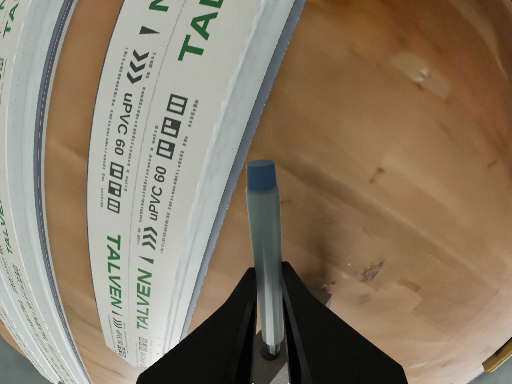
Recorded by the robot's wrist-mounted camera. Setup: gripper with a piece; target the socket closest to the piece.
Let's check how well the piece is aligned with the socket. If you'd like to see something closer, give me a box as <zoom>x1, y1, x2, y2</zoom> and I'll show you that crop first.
<zoom>230, 284, 330, 384</zoom>
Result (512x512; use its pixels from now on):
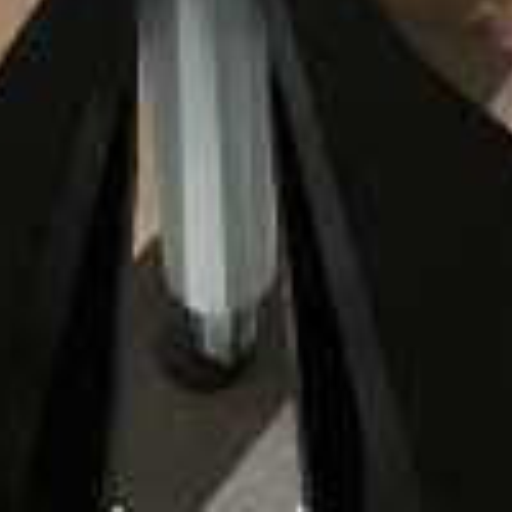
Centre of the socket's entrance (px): (207, 349)
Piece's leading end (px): (225, 361)
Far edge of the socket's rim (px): (204, 307)
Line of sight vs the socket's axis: 29°
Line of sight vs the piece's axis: 29°
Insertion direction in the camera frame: [0.08, 0.92, 0.39]
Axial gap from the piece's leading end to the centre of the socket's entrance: 4.7 mm
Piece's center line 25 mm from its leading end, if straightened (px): (220, 269)
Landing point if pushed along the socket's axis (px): (226, 376)
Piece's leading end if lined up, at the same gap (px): (206, 334)
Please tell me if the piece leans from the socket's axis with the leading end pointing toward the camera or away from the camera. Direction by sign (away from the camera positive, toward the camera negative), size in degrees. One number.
-1
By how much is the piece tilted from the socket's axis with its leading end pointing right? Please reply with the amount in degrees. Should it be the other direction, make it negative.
0
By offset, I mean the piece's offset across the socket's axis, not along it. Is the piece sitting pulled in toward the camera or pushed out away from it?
Pulled in toward the camera, 4.7 mm.
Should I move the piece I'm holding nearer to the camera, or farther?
I should move it farther.
